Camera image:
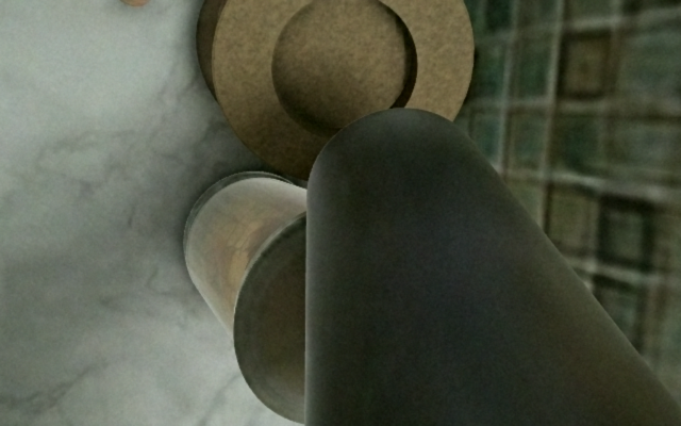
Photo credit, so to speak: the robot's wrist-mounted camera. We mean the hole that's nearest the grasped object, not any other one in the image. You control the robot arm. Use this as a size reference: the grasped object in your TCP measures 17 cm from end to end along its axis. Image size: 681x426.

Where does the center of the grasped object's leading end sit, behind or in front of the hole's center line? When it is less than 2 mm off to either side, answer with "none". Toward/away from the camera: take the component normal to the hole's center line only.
behind

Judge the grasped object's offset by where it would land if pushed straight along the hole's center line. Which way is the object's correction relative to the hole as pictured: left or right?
Left

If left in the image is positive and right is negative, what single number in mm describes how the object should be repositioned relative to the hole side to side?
+3 mm

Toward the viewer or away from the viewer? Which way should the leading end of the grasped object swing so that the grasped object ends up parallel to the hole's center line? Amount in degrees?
1.1° toward
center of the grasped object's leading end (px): (396, 193)
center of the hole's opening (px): (345, 71)
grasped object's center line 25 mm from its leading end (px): (408, 228)
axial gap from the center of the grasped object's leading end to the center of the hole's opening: 98 mm
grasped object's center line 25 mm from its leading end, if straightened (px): (409, 229)
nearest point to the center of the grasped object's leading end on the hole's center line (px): (376, 164)
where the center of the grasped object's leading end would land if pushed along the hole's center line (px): (360, 95)
